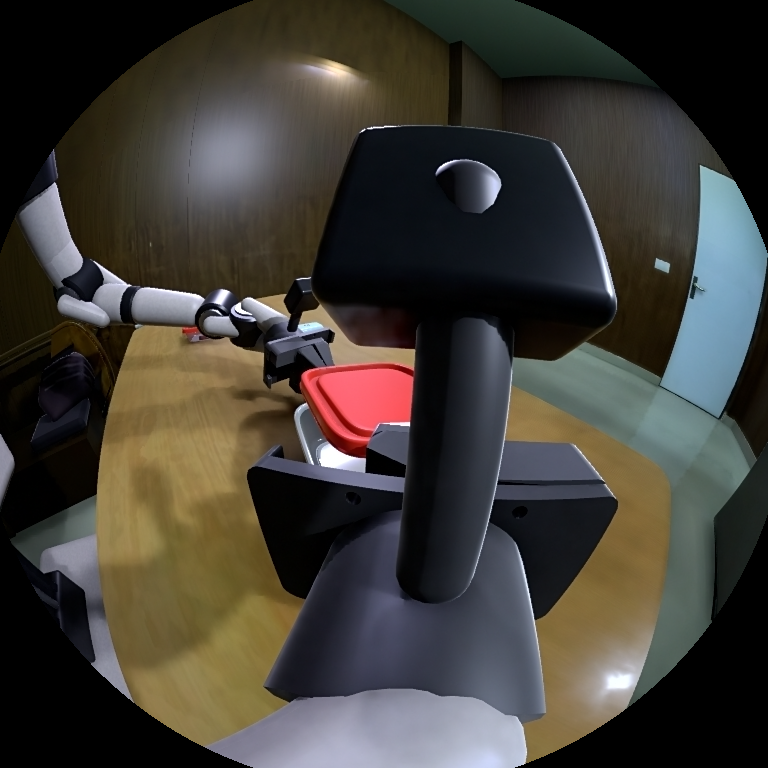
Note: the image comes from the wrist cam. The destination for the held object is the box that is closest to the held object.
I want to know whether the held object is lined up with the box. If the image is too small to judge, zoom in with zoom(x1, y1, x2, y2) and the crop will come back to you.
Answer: zoom(220, 240, 600, 620)
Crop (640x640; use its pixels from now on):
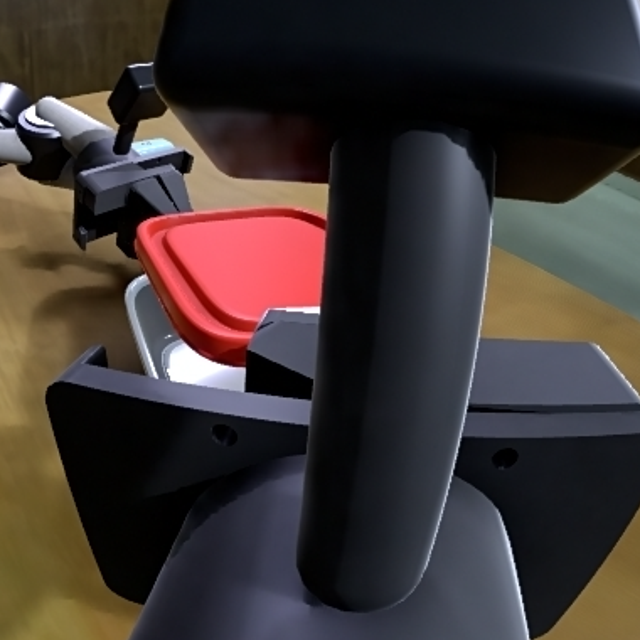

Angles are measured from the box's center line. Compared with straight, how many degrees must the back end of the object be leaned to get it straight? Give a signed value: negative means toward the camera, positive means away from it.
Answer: -10°

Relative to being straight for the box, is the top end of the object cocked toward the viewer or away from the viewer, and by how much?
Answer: Away from the viewer, 10°

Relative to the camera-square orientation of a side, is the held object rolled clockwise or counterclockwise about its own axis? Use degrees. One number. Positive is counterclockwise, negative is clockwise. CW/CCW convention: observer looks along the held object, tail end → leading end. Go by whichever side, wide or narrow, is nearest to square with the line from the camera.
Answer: +27

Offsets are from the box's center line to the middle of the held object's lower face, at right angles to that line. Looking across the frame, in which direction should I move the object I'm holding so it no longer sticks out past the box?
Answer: To the left.

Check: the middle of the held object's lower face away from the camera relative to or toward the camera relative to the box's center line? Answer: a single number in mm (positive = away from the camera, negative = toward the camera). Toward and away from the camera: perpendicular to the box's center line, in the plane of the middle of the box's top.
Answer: +0.1
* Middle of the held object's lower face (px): (271, 267)
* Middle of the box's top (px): (247, 329)
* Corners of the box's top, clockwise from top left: (116, 276), (284, 245), (419, 390), (183, 474)
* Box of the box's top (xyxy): [116, 245, 419, 474]
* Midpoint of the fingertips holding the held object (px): (360, 321)
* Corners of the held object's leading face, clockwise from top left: (124, 231), (302, 215), (473, 314), (203, 383)
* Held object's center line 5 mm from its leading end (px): (272, 258)
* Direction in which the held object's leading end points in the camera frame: [-0.05, 0.94, 0.33]
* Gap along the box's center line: 40.2 mm
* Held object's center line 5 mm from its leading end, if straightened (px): (272, 259)
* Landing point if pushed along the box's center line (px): (267, 330)
